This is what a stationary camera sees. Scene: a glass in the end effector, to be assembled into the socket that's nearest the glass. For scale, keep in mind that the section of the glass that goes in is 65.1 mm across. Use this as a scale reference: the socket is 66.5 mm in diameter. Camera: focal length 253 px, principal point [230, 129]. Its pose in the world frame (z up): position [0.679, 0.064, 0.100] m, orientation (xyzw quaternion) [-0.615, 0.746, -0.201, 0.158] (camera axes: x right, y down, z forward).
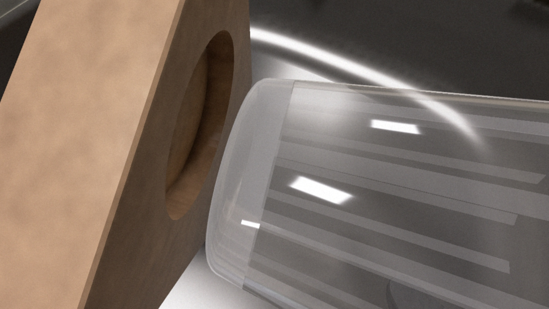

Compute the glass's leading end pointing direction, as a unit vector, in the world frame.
[0.49, 0.87, -0.08]

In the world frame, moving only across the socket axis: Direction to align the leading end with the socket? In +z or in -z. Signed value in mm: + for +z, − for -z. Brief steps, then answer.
Move down in the image ≈ -11.4 mm, along [-0.80, 0.43, -0.41]
Move away from the camera ≈ 3.4 mm, along [0.36, -0.19, -0.91]
z: -11.4 × -0.41 + 3.4 × -0.91 = 1.6 mm
Final answer: 1.6

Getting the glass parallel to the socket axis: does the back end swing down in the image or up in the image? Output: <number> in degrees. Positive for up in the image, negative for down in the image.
-1

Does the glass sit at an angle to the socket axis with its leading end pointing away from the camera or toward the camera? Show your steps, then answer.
Leading end at [236, 168]
50 mm back along its center line: [396, 213]
If it were straight, that would be at [390, 213]
The difference has a component of 7.2 px toward the camera
At about 1.87 px/mm, that's 7.2 / 1.87 = 3.9 mm
Its back end leans asin(3.9 / 50) = 4° that way, so its leading end points away from the camera
Final answer: Away

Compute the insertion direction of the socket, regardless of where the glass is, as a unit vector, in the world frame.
[0.47, 0.88, 0.00]

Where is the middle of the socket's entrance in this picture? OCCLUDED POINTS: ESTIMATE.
[207, 126]

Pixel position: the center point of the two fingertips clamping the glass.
[424, 205]

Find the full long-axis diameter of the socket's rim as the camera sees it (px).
196

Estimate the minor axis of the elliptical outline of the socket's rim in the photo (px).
47

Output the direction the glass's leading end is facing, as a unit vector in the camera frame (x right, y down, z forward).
[-0.95, -0.24, 0.21]

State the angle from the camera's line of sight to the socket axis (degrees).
77

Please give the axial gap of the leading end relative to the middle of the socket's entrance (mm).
14.4

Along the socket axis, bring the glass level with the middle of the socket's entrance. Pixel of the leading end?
[196, 157]
